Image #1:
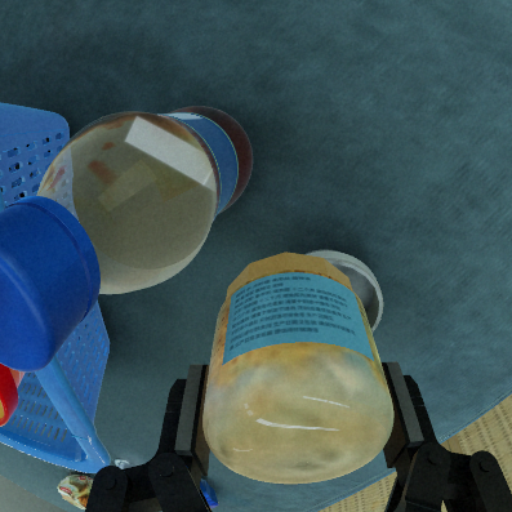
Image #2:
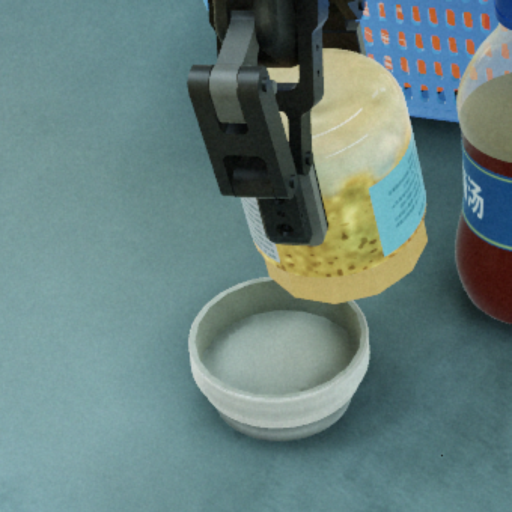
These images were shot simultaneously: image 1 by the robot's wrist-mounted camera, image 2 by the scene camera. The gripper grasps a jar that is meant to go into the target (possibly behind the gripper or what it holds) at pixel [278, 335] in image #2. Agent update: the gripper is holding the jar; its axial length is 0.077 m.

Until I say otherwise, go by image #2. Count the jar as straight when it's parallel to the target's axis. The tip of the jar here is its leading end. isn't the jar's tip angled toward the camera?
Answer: no
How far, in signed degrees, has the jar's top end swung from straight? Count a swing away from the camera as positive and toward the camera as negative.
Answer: -1.9°
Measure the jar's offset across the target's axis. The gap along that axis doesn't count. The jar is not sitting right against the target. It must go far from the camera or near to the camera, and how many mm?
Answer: Near to the camera, by 14.6 mm.
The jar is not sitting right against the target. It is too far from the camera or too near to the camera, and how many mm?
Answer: Too far from the camera, by 14.6 mm.
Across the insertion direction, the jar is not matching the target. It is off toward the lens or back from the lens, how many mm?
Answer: Back from the lens, 14.6 mm.
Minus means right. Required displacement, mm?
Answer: 28.1 mm
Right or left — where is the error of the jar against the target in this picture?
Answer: Right
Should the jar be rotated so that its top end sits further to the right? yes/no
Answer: yes
